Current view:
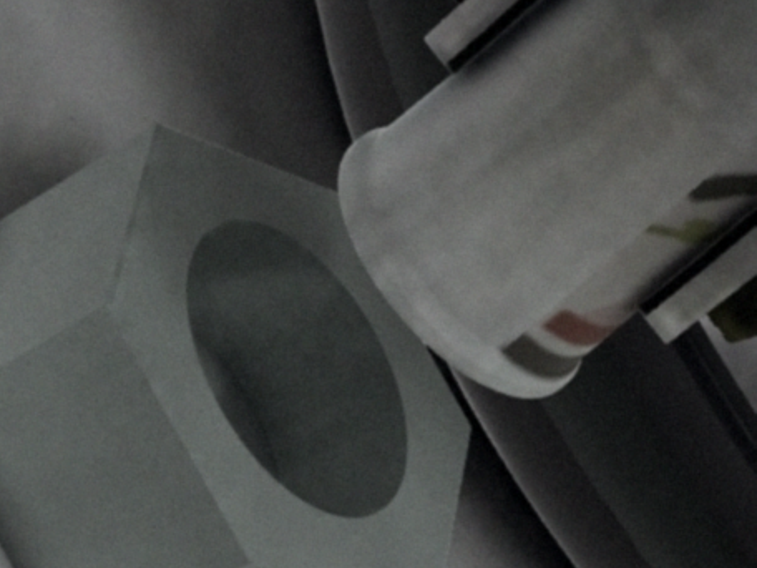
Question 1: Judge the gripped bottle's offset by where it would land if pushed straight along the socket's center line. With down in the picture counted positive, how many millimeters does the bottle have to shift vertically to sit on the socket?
1 mm
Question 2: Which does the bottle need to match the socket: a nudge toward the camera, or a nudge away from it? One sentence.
It needs a nudge toward the camera.
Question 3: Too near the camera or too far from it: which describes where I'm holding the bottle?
Too far from it.
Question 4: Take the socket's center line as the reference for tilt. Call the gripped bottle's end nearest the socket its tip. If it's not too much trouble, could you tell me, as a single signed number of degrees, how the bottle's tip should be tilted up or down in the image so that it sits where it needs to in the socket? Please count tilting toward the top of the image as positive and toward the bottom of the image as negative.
+9°
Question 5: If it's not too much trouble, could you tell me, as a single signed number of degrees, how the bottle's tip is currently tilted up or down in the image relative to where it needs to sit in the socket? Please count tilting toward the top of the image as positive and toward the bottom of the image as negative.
-9°
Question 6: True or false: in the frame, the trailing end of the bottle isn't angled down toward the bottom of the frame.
True
